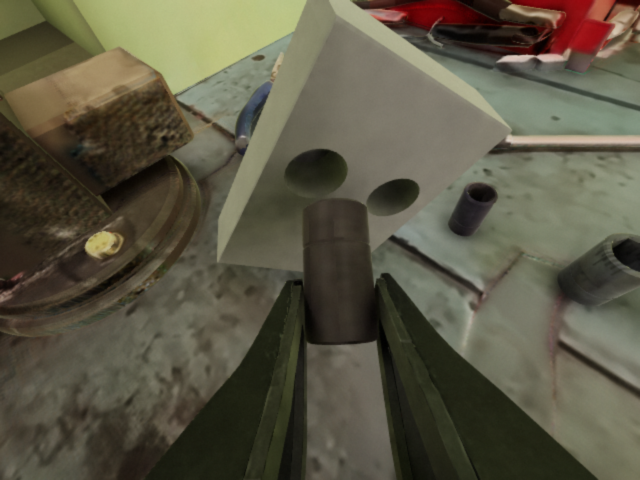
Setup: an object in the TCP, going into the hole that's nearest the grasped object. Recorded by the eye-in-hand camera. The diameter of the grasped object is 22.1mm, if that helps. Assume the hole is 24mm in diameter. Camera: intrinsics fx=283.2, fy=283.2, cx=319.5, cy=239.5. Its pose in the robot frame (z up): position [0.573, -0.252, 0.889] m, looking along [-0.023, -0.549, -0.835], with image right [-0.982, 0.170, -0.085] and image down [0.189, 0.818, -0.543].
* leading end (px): (334, 209)
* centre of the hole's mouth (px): (316, 175)
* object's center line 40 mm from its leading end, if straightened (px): (364, 324)
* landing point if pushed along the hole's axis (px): (324, 173)
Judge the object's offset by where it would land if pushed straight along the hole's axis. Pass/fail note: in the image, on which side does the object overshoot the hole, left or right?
Right
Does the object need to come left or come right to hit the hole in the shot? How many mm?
Left, 3.3 mm
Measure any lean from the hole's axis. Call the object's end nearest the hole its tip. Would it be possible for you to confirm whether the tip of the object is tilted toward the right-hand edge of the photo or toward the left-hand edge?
It is tilted toward the right-hand edge.
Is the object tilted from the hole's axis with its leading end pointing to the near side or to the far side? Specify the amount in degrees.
near side, 18°
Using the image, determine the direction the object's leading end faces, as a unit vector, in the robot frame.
[-0.15, -0.93, 0.32]
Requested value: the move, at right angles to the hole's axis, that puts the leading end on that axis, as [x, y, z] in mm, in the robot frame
[3.3, 0.0, -0.2]
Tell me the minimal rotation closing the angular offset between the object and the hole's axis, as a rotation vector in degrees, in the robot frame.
[19, 0, 9]
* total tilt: 21°
